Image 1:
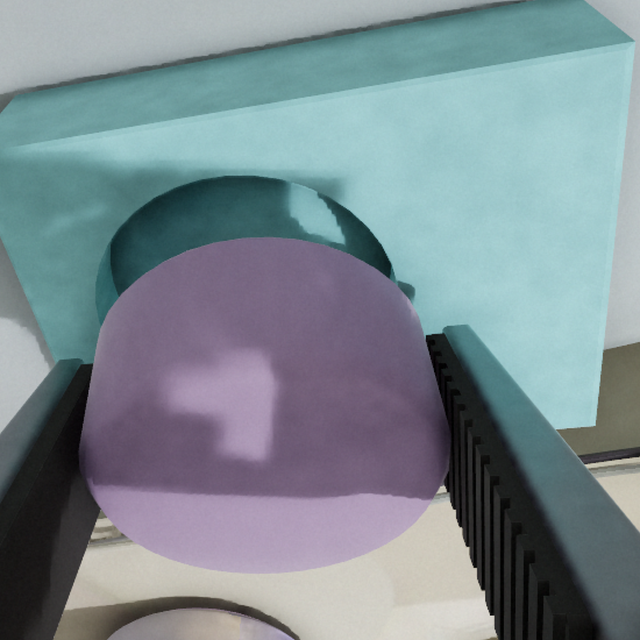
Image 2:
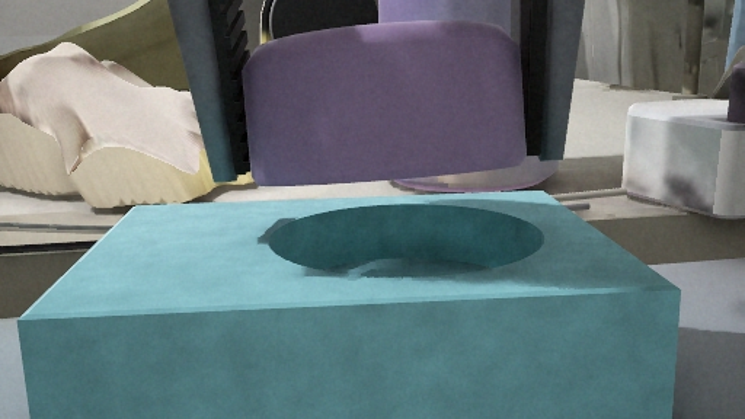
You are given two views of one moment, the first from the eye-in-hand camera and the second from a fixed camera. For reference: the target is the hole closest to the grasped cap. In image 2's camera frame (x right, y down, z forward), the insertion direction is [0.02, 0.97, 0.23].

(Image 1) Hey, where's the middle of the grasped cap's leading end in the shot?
(259, 358)

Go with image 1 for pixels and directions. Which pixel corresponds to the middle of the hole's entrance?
(245, 312)

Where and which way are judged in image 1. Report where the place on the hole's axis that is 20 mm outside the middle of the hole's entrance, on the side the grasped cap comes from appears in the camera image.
(238, 384)

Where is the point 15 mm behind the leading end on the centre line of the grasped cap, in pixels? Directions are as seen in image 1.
(262, 428)

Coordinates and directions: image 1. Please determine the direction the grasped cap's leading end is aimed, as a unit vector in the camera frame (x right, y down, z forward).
[0.00, -0.68, 0.73]

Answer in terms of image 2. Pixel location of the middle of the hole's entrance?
(405, 234)

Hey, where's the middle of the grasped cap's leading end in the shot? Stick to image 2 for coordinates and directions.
(389, 173)

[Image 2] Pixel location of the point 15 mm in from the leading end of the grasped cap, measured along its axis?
(383, 100)

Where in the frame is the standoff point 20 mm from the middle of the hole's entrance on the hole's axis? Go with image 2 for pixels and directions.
(404, 139)

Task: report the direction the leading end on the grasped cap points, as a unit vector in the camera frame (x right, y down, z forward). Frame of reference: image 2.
[0.08, 0.99, 0.09]

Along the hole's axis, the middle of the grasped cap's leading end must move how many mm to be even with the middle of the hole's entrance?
12.9 mm

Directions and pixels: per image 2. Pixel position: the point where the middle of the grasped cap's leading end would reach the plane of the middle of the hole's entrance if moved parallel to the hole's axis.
(390, 233)

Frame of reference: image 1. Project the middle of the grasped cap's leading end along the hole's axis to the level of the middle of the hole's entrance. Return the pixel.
(262, 314)

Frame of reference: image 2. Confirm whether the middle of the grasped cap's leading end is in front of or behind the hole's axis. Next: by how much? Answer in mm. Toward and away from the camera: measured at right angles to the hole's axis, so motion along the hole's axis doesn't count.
0.6 mm behind

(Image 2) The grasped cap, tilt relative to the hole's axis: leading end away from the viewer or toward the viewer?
toward

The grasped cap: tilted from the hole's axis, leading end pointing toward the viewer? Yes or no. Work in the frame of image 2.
yes

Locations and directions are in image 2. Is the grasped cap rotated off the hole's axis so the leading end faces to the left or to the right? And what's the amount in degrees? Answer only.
4° right

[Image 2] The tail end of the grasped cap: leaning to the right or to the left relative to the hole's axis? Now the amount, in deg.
4° left

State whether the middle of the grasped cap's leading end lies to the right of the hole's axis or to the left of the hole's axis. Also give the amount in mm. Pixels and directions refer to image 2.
3.2 mm left
